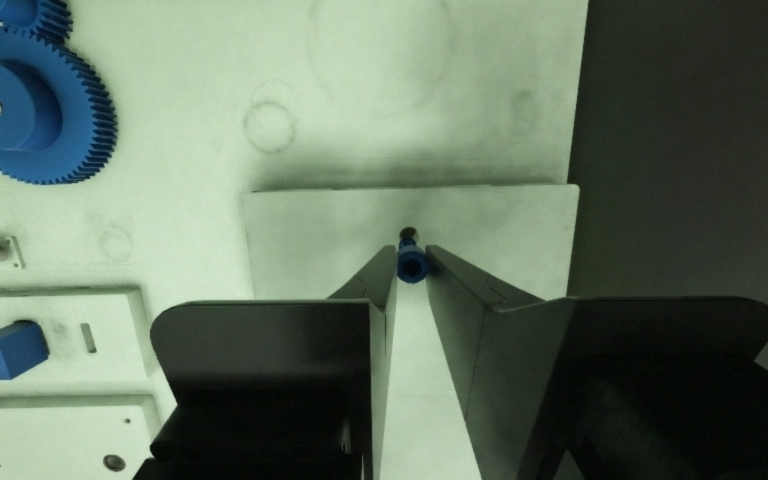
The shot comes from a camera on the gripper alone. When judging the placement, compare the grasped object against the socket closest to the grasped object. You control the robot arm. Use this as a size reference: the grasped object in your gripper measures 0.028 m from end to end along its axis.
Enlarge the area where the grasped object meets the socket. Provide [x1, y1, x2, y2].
[370, 190, 470, 290]
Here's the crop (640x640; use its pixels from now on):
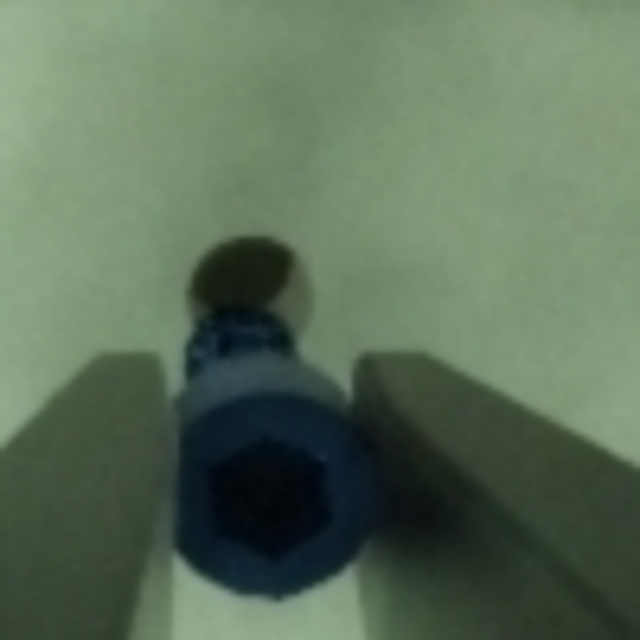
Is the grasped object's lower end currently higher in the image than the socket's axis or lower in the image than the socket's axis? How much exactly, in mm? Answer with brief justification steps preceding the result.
Leading end at (239, 356), socket at (251, 297)
Gap along the axis ≈ 4.1 mm
Pushed straight in, it lands at (235, 341)
Its miss has a component of 43.9 px down in the image
Scale that way ≈ 13.59 px/mm
Offset = 43.9 / 13.59 = 3.2 mm
So: 3.2 mm lower
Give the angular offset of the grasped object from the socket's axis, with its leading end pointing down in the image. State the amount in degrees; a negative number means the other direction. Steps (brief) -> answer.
Leading end at (239, 356)
20 mm back along its center line: (259, 451)
If it were straight, that would be at (267, 440)
The difference has a component of 10.7 px down in the image
At about 16.16 px/mm, that's 10.7 / 16.16 = 0.7 mm
Its rear end leans asin(0.7 / 20) = 2° that way, so its leading end points up in the image
So: -2
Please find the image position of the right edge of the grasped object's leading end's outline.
(297, 356)
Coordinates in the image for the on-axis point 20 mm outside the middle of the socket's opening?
(280, 370)
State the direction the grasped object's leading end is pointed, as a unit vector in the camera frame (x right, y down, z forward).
[0.02, -0.26, 0.96]
